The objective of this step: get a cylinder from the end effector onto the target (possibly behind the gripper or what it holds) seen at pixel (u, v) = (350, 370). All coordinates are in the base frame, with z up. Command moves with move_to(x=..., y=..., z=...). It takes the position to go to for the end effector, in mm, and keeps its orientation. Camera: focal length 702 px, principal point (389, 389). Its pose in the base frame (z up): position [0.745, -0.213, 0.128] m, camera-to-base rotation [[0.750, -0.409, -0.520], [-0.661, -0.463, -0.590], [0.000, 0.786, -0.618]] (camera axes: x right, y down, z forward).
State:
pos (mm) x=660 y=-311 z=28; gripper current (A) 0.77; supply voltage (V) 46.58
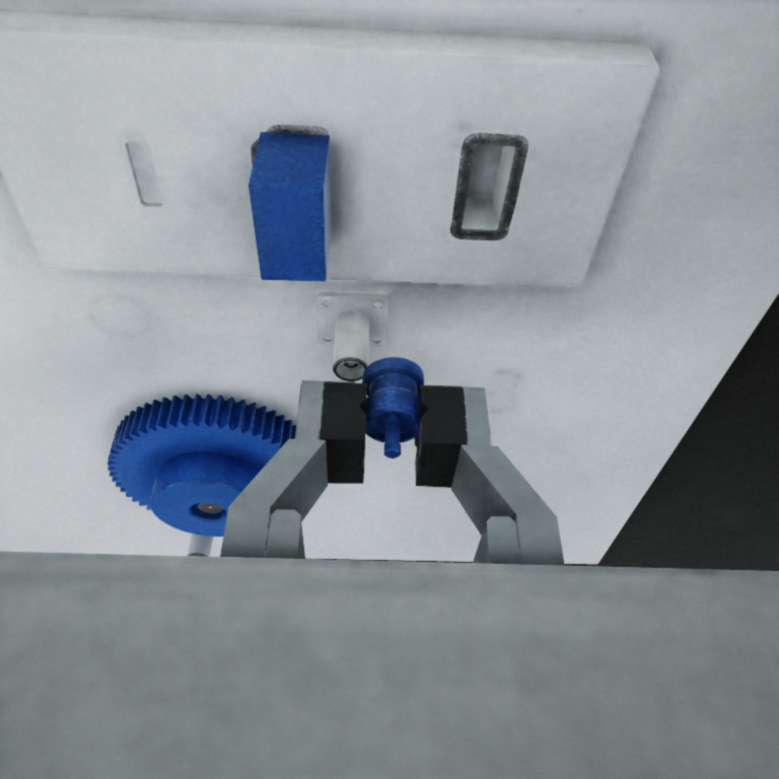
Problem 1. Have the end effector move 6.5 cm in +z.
move_to(x=660, y=-311, z=93)
